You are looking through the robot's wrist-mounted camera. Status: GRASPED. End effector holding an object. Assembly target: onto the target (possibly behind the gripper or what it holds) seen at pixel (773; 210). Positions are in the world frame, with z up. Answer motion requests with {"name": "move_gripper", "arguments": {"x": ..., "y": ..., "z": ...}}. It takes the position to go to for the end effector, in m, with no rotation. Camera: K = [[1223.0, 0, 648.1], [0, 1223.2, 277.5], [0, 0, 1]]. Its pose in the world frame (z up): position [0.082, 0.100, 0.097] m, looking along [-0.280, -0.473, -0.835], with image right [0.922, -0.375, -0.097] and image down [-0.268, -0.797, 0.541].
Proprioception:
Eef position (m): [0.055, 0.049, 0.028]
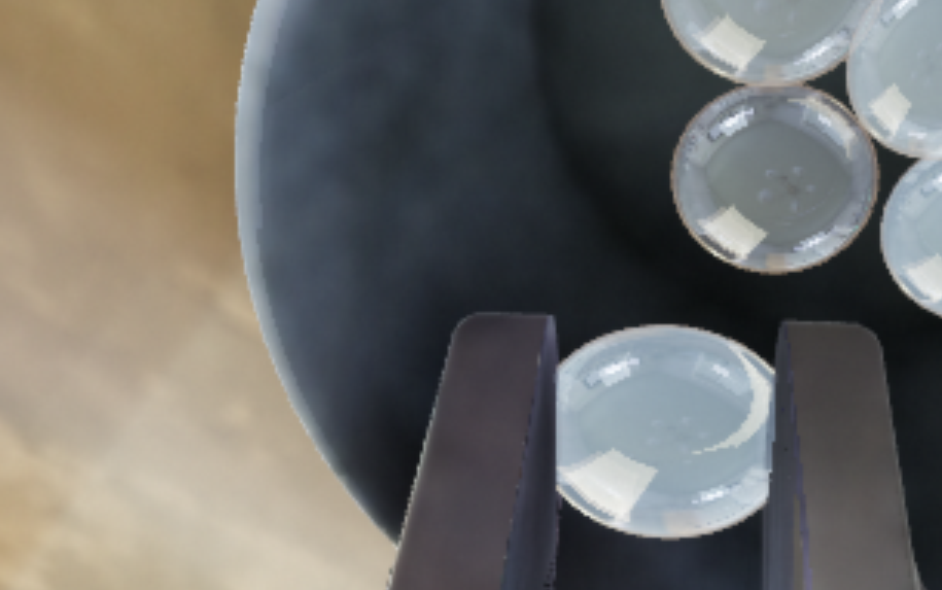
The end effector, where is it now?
[0.055, 0.049, 0.028]

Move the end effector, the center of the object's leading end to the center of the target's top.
{"name": "move_gripper", "arguments": {"x": 0.063, "y": 0.049, "z": 0.004}}
